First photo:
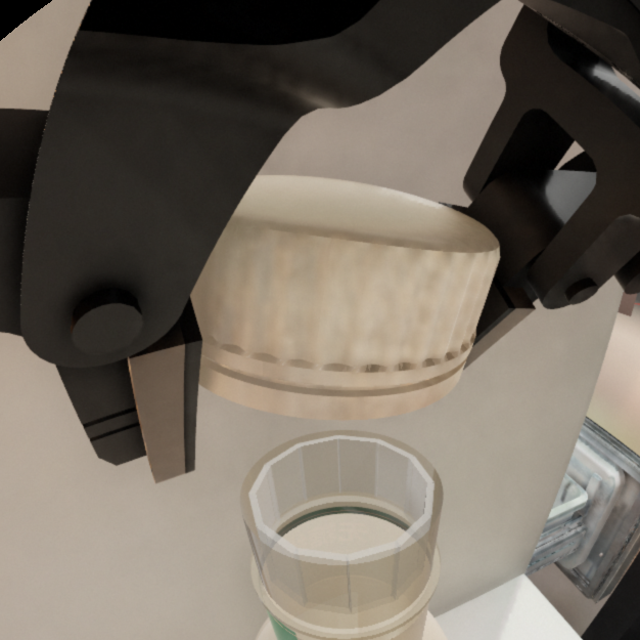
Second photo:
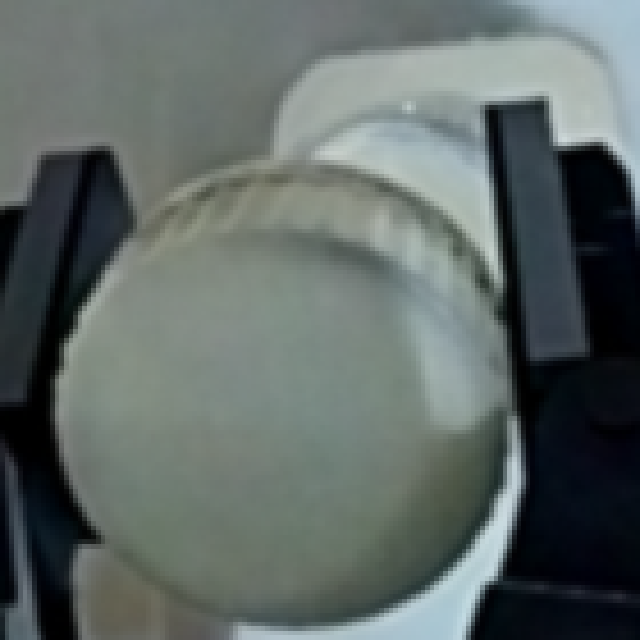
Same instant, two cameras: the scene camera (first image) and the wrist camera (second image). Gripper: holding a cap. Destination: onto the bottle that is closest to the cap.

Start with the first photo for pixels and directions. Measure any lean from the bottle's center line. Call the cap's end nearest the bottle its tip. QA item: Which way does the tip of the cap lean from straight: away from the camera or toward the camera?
The tip leans 8° away from the camera.
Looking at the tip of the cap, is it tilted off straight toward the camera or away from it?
Away
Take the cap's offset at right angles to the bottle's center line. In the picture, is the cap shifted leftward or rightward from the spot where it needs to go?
It's shifted leftward.
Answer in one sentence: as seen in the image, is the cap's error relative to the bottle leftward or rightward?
Its error is leftward.
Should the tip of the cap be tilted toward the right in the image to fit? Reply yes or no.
yes
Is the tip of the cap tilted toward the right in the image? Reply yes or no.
no
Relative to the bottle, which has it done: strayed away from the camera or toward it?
toward
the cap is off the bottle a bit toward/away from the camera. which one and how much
toward, 3 mm
